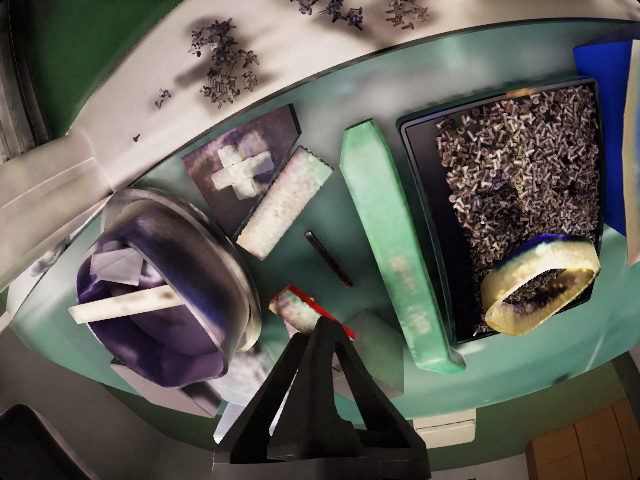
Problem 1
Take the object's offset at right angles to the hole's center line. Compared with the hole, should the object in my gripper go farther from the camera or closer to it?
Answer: It should go farther from the camera.
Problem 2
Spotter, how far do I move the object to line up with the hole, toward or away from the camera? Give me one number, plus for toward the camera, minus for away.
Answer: -5 mm
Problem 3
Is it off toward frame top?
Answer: Yes
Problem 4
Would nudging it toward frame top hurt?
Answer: Yes
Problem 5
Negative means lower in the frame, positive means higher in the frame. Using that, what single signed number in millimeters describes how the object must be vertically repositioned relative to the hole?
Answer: -11 mm
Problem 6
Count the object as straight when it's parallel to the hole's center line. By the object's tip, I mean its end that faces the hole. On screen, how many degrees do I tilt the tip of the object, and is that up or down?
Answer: 2°, up
